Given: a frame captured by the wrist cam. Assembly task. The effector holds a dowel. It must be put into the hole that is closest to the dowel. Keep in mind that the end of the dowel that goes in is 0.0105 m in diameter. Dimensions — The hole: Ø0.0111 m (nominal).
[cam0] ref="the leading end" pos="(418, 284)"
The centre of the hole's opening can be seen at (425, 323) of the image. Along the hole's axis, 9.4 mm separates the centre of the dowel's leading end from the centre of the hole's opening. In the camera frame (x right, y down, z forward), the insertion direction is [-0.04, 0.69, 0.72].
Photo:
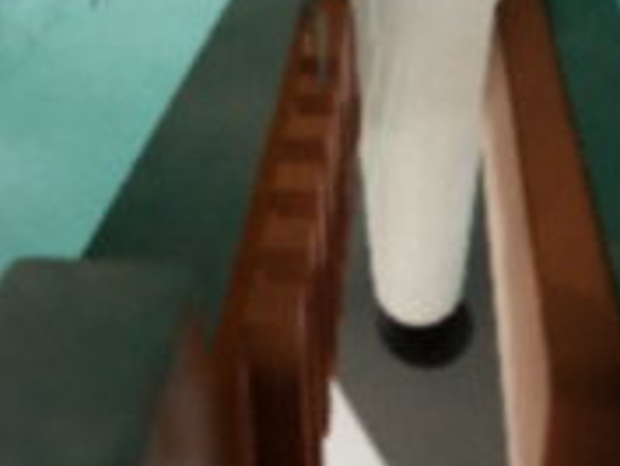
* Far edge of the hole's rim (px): (430, 284)

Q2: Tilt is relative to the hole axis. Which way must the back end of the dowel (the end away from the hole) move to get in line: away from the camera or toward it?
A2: Away from the camera

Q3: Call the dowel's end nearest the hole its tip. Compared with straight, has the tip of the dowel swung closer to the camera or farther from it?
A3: farther
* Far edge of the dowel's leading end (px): (423, 242)
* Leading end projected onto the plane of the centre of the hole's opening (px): (413, 321)
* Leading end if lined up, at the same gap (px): (431, 286)
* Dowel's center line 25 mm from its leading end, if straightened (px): (433, 157)

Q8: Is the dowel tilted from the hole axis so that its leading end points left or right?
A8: Right

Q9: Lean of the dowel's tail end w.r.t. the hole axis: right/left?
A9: Left
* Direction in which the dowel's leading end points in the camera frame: [0.02, 0.54, 0.84]
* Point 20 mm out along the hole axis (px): (438, 237)
